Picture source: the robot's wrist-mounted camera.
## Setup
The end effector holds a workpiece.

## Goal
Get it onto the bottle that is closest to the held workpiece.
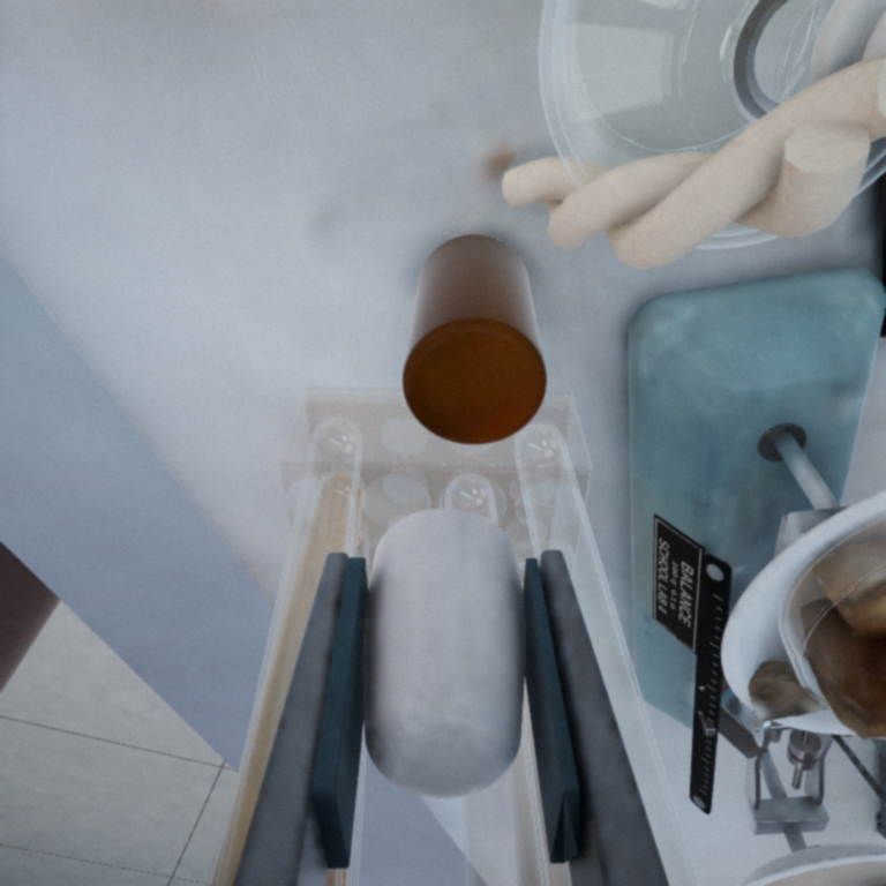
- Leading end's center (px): (446, 564)
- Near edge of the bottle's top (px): (476, 327)
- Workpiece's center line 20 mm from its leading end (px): (444, 639)
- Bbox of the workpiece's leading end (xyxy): [375, 507, 517, 614]
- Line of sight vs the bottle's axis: 30.9°
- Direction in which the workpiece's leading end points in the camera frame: [0.02, -0.53, 0.85]
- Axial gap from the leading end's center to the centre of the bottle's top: 26.7 mm
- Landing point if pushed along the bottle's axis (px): (447, 482)
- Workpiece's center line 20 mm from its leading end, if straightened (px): (444, 644)
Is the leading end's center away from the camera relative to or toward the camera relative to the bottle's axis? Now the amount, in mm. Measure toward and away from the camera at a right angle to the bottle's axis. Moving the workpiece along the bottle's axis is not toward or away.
25.4 mm away
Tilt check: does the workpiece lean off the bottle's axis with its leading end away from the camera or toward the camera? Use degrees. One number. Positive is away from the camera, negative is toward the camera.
+3.7
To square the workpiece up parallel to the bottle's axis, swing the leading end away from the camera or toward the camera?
Toward
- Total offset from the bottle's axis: 26.2 mm
